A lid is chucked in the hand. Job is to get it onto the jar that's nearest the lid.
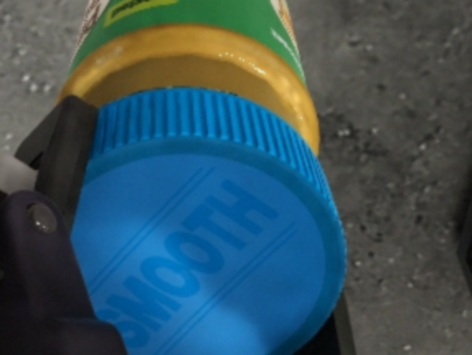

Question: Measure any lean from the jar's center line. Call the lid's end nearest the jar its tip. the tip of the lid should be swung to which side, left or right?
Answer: right

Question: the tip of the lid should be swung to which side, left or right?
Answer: right

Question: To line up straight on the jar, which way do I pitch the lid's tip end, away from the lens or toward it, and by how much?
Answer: Toward the lens, 3°

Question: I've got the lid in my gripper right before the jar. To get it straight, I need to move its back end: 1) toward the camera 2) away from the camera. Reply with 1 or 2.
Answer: 2

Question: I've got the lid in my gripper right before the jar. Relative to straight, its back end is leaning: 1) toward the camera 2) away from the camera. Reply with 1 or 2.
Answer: 1
